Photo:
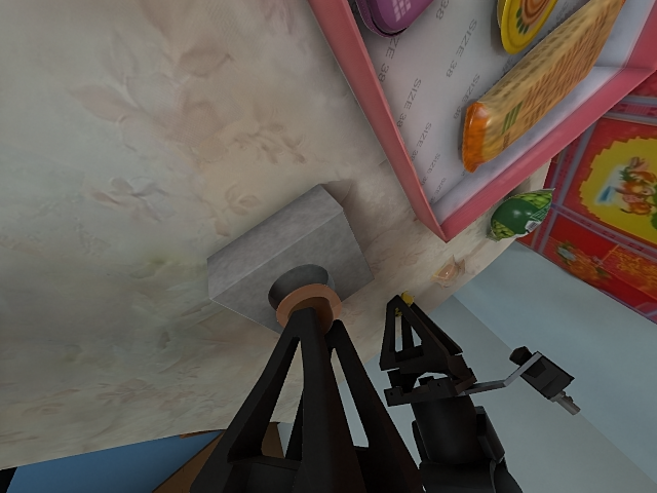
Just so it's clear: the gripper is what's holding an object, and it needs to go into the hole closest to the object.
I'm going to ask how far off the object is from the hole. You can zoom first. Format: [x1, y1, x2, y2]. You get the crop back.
[250, 240, 370, 360]
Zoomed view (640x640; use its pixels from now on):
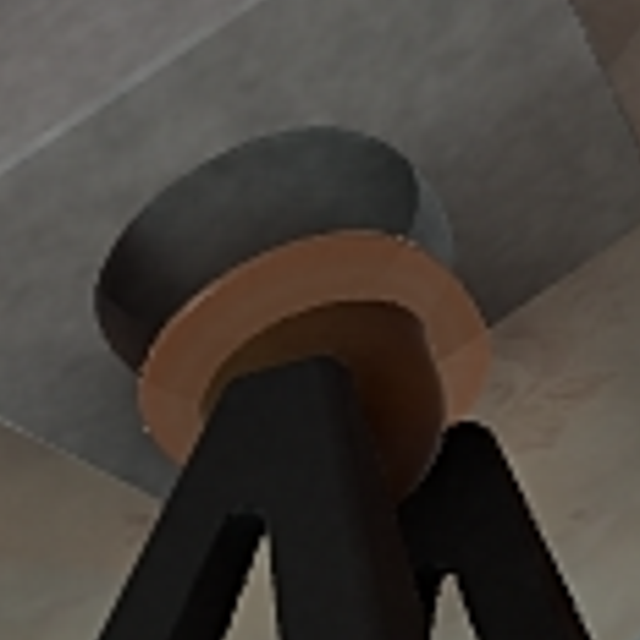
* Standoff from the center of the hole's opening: 7.6 mm
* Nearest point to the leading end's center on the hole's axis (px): [321, 330]

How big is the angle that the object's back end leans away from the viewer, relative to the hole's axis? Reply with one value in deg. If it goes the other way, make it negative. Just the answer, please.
-4

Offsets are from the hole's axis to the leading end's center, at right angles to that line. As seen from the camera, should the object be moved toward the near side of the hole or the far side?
near
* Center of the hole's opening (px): [297, 279]
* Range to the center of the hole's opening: 13.7 cm
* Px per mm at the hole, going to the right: 8.8
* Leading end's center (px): [333, 372]
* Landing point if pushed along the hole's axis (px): [309, 322]
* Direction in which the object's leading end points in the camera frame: [-0.37, -0.57, 0.73]
